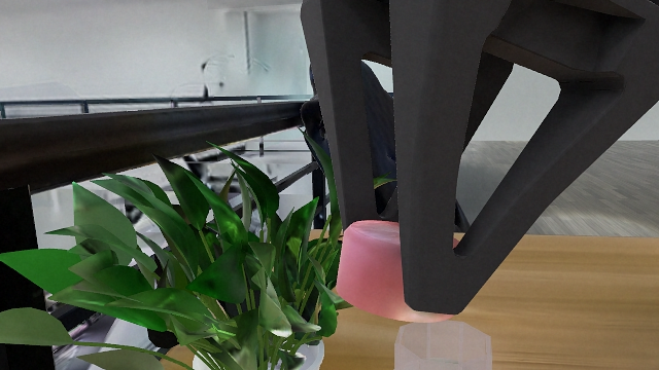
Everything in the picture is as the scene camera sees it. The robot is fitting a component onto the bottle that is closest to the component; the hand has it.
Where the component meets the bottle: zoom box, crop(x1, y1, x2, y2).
crop(210, 50, 530, 370)
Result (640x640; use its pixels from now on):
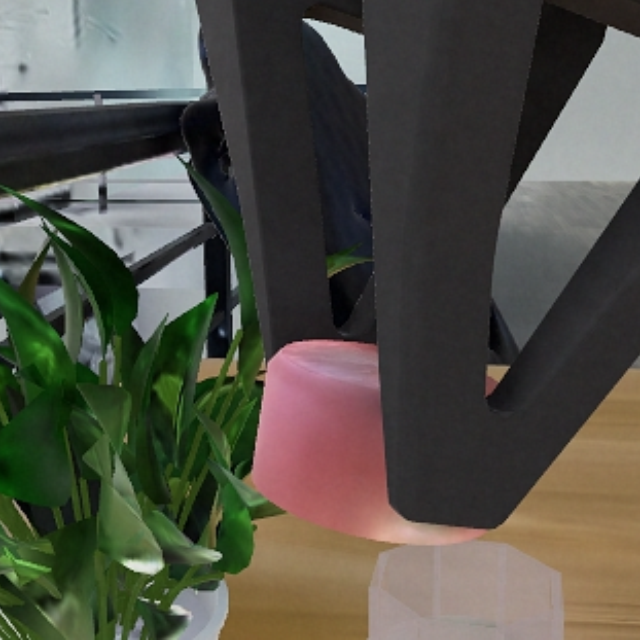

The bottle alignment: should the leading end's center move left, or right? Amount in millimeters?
right, 13 mm

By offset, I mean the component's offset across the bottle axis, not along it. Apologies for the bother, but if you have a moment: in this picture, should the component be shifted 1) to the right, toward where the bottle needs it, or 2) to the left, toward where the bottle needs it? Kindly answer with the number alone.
1

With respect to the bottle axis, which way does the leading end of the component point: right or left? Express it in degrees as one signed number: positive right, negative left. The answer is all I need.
-9.0

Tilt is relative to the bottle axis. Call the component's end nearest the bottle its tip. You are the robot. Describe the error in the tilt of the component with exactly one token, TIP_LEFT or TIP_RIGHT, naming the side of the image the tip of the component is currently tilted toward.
TIP_LEFT

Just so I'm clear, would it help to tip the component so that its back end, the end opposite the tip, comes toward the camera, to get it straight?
Yes

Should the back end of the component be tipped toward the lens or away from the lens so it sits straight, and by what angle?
Toward the lens, 4.9°

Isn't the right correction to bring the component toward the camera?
No

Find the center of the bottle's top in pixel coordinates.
[465, 579]

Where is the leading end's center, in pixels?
[370, 492]

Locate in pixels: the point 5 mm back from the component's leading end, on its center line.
[376, 456]

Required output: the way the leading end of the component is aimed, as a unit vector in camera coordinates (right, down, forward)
[-0.15, 0.98, 0.13]

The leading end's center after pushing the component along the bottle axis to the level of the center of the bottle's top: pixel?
[370, 590]

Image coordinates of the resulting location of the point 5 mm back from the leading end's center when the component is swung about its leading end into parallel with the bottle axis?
[370, 456]
